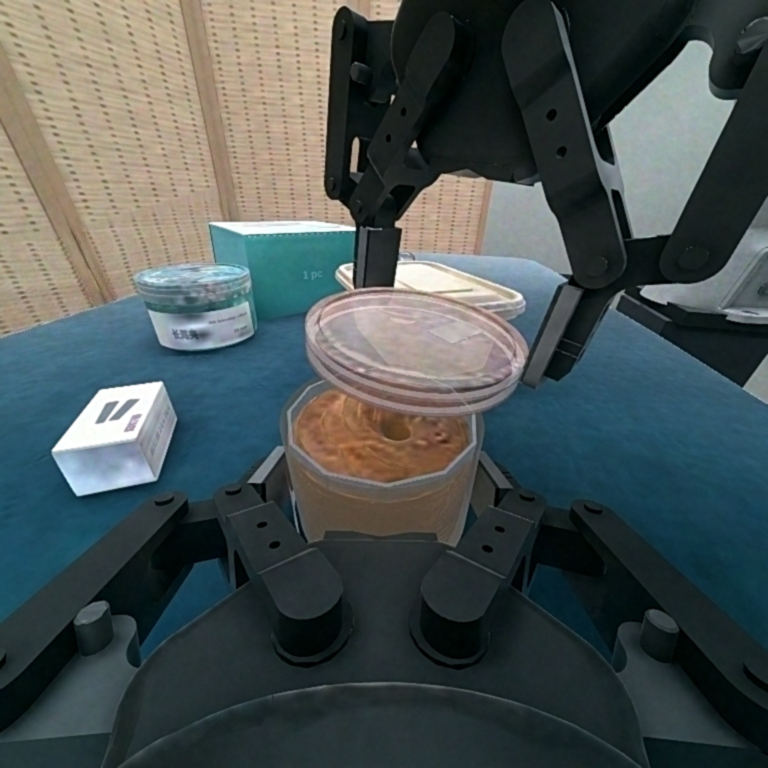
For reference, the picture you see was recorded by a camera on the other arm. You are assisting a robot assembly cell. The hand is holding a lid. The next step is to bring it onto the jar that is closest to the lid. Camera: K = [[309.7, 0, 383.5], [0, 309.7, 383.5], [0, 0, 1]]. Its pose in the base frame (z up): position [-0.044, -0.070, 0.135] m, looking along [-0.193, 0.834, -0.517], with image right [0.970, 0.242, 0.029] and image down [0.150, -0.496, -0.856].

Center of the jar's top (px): (382, 411)
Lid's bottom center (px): (412, 348)
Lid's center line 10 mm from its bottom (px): (416, 326)
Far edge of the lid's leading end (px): (412, 310)
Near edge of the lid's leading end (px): (412, 416)
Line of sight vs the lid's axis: 62 degrees
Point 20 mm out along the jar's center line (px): (383, 370)
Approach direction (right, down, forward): [-0.03, 0.86, 0.52]
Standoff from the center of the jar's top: 24 mm
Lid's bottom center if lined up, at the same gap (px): (384, 361)
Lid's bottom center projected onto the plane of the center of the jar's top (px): (408, 395)
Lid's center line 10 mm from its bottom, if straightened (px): (414, 326)
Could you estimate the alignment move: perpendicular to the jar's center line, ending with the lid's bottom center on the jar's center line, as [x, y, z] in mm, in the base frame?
[-8.4, -15.2, 0.0]
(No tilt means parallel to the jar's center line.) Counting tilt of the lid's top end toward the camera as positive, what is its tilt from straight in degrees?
4°
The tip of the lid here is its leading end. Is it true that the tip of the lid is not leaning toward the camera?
Yes
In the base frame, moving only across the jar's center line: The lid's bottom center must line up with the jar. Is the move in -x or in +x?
-x
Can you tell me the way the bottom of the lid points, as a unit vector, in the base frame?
[-0.10, 0.05, -0.99]
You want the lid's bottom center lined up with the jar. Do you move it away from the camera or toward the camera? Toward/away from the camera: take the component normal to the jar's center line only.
Toward
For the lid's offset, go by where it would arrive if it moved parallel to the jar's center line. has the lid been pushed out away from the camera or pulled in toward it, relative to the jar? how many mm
pushed out away from the camera, 13 mm
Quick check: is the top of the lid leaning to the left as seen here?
No.
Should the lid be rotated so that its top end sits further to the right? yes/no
no
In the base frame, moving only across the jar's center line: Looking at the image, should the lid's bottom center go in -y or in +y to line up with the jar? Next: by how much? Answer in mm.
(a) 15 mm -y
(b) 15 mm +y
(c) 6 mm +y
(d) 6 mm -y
a
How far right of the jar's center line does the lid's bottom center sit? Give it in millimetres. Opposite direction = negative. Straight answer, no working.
+11
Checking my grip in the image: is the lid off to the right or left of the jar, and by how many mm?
Right, 11 mm
